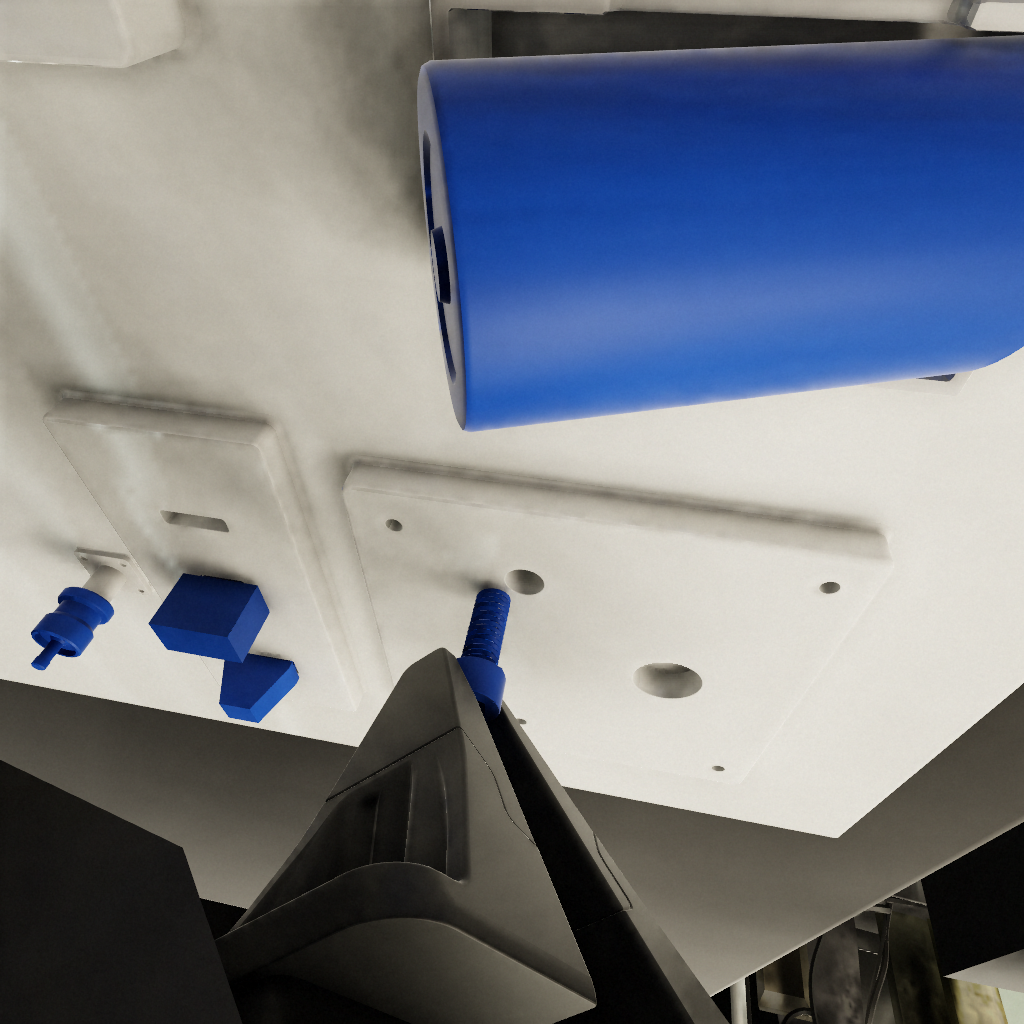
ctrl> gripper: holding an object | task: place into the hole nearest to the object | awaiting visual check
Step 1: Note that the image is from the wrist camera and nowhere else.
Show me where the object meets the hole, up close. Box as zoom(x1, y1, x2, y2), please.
zoom(400, 550, 580, 730)
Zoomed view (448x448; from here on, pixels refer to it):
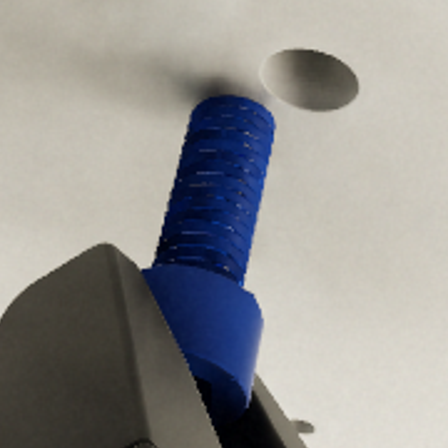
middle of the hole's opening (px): (308, 81)
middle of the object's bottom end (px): (233, 122)
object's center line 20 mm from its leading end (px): (191, 304)
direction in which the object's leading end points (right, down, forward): [0.16, -0.67, 0.73]
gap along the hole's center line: 1.6 mm
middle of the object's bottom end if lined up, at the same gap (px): (305, 95)
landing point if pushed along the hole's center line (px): (236, 108)
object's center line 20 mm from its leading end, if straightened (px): (185, 311)
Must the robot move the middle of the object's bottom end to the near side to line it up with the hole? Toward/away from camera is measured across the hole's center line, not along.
yes
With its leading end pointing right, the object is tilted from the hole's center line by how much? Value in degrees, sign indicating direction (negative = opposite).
-0.9
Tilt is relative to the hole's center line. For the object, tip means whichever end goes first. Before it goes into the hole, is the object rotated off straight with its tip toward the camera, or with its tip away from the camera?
It's rotated with its tip away from the camera.
